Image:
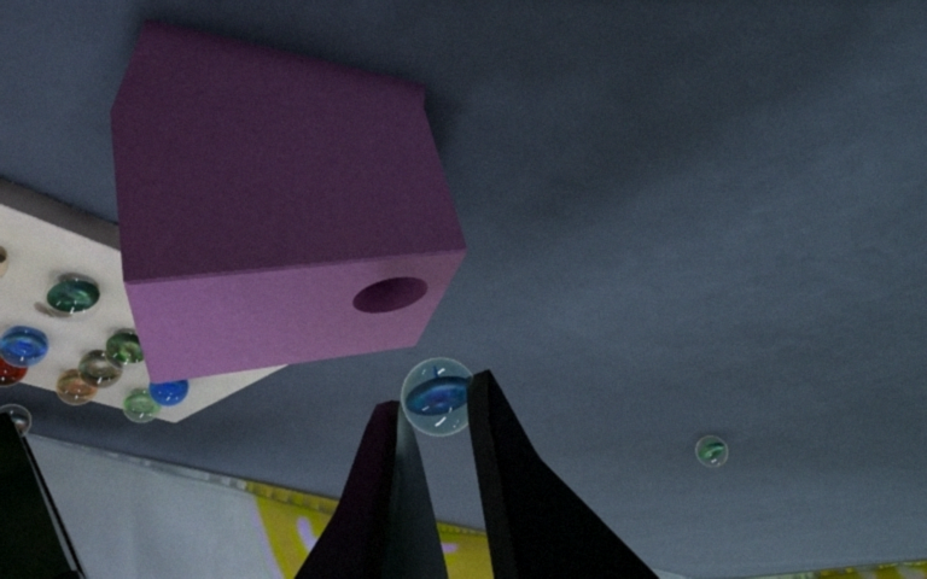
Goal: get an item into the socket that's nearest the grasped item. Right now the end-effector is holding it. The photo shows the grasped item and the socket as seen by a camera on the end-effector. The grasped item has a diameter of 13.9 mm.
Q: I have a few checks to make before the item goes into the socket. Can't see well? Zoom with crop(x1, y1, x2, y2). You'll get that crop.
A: crop(250, 160, 540, 450)
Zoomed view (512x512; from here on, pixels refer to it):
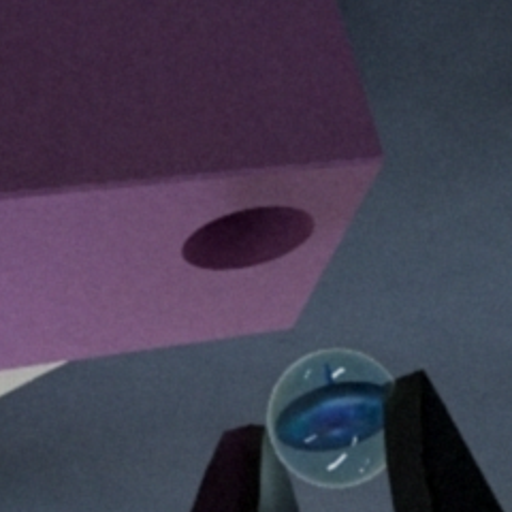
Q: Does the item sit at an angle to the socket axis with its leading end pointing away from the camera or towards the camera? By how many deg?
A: 15.6° away
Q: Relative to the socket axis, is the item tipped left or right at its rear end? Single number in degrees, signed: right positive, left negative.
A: -0.7
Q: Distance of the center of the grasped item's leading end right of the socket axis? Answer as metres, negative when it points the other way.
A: 0.0042
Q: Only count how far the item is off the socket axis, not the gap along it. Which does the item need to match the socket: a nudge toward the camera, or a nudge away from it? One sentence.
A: It needs a nudge toward the camera.
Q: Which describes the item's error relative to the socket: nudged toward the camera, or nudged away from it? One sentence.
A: It's nudged away from the camera.
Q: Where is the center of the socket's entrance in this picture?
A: (248, 239)
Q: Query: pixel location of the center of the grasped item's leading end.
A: (322, 362)
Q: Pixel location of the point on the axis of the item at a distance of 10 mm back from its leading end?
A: (342, 443)
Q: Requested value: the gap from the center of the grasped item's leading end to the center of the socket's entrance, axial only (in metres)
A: 0.0145
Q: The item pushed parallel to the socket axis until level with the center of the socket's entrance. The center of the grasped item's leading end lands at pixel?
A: (289, 240)
